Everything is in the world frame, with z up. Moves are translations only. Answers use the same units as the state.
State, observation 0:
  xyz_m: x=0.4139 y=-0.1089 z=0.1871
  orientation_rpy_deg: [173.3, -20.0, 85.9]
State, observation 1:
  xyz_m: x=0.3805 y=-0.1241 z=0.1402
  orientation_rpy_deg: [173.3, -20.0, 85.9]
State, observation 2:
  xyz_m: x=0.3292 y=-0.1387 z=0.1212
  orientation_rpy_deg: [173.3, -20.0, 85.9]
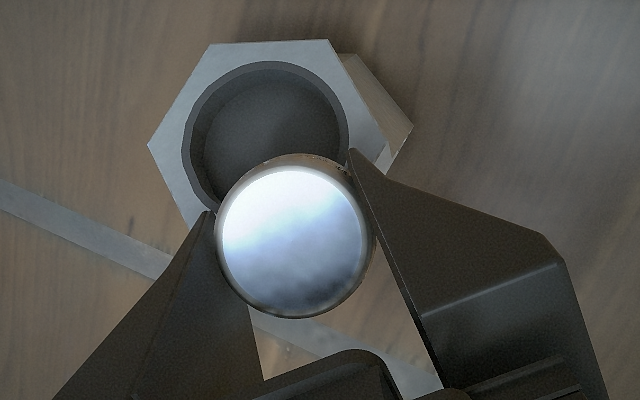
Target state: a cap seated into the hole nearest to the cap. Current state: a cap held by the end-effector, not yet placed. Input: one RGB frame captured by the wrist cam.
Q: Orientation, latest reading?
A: [173.3, -20.0, 85.9]
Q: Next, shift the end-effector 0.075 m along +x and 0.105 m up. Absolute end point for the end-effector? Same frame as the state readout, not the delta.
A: x=0.4042 y=-0.1387 z=0.2262
